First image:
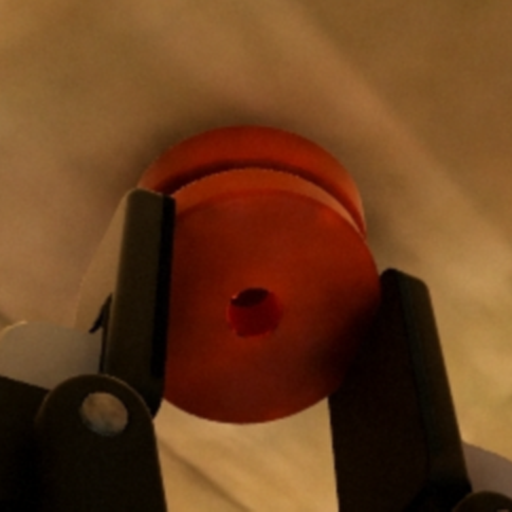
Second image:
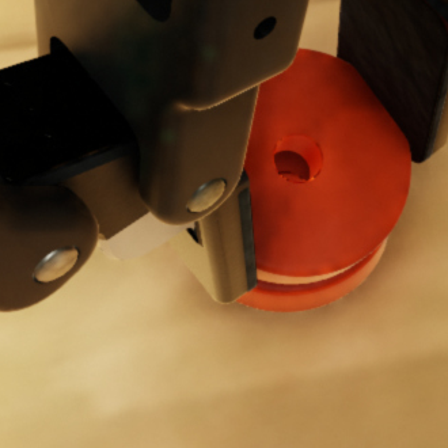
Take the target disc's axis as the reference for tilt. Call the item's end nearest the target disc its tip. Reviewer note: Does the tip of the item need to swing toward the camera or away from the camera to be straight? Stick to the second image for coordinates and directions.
The tip needs to swing 14° toward the camera.

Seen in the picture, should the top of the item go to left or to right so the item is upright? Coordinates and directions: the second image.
left

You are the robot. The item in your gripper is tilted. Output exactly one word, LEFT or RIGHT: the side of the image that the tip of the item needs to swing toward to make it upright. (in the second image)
RIGHT
